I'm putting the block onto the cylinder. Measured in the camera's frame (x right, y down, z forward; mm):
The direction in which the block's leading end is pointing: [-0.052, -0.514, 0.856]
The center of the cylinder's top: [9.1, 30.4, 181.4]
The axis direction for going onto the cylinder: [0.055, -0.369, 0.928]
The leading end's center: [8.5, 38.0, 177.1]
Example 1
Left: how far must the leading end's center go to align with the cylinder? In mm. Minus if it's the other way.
-0.2

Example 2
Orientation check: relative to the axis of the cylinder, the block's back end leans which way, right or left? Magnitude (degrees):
Right, 6 degrees

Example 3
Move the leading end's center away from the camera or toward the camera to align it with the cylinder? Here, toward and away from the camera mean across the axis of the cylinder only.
Toward

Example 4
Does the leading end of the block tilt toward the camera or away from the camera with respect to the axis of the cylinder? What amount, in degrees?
Toward, 9 degrees
